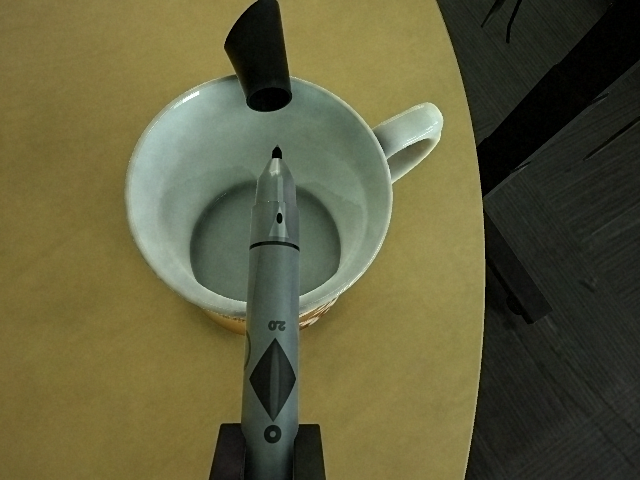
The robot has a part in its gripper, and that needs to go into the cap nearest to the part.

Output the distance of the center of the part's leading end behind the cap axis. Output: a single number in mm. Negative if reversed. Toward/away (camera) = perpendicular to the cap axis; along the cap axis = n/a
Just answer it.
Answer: -3
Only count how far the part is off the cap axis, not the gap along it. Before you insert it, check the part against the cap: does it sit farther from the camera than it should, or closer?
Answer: Closer
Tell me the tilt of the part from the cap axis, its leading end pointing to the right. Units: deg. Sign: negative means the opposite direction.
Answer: +10
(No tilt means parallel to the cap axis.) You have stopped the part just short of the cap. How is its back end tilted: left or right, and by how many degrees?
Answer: Left, 10°
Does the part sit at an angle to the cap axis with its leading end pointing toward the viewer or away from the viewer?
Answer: away
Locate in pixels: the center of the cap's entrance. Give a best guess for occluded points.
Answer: [269, 99]
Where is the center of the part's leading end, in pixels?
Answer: [277, 144]
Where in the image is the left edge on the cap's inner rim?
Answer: [249, 102]
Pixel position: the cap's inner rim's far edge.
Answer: [271, 110]
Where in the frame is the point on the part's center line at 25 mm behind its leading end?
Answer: [275, 214]
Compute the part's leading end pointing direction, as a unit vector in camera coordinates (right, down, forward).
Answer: [-0.01, -0.94, 0.33]
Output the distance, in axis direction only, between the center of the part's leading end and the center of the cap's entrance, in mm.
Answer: 19 mm
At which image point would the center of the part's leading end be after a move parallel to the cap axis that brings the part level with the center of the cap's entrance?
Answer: [269, 94]
